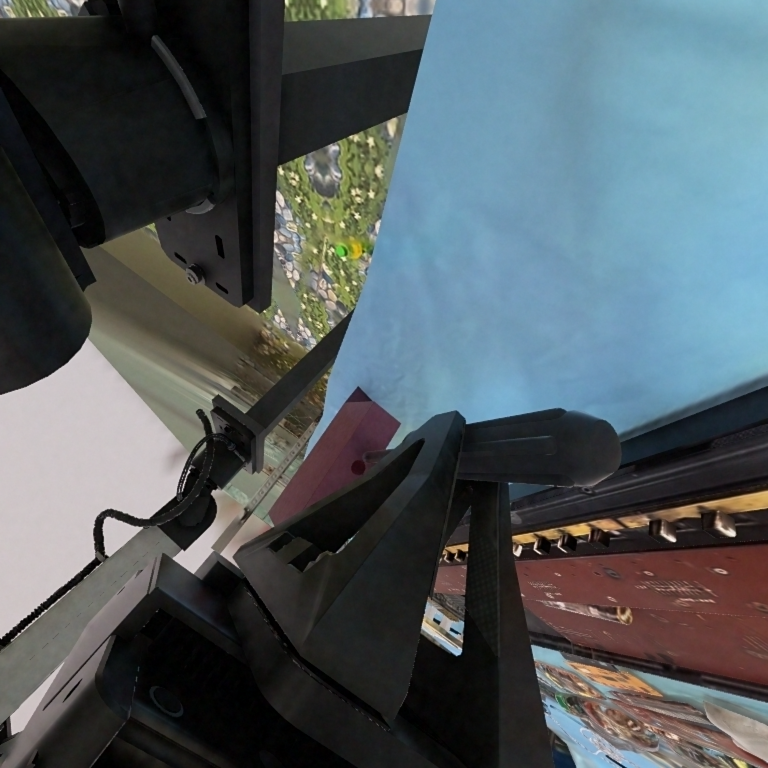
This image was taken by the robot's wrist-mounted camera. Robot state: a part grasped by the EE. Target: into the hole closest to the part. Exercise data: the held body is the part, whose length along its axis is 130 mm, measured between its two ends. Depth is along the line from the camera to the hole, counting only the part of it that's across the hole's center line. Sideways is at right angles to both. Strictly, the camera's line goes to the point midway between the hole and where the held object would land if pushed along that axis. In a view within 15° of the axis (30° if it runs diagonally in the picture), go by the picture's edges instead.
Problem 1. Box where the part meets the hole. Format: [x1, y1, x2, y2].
[310, 400, 410, 500]
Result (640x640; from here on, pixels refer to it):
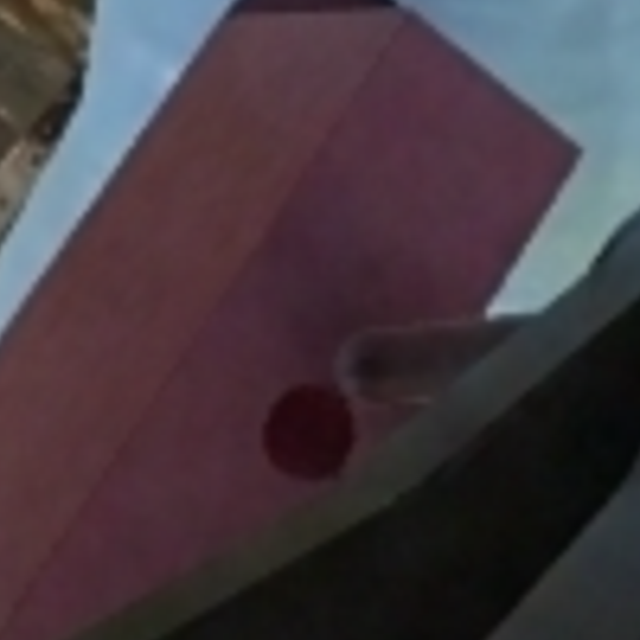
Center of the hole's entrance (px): [310, 433]
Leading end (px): [361, 368]
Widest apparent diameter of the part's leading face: 73 px
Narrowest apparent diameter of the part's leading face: 64 px
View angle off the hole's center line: 24.8°
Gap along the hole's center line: 0.0017 m
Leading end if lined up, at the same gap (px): [317, 436]
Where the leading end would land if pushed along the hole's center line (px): [353, 365]
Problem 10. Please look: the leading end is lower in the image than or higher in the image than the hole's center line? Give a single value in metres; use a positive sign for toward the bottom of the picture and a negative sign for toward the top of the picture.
-0.0067
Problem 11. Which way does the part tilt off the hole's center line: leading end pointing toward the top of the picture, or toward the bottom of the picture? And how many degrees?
8.4° down
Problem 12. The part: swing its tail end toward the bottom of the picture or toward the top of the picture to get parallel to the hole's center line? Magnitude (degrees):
8.4° down
